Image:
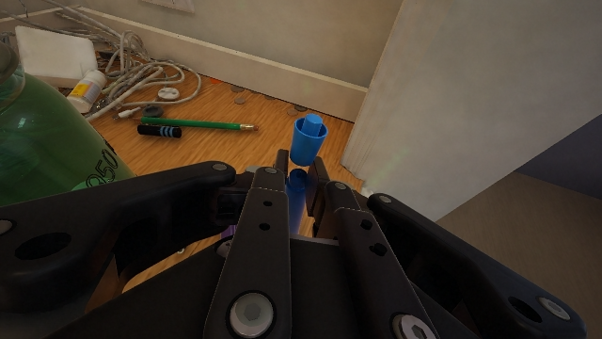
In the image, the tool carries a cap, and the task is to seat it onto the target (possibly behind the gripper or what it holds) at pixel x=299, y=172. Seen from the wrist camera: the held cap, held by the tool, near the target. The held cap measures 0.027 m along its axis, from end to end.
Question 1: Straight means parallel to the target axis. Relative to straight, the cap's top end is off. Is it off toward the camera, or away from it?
away

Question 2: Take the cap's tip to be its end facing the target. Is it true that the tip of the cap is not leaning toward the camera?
No

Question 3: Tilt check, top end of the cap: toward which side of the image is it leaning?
Right

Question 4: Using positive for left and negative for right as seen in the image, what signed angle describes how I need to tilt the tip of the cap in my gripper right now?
-7°

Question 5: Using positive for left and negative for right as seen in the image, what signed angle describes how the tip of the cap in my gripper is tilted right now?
7°
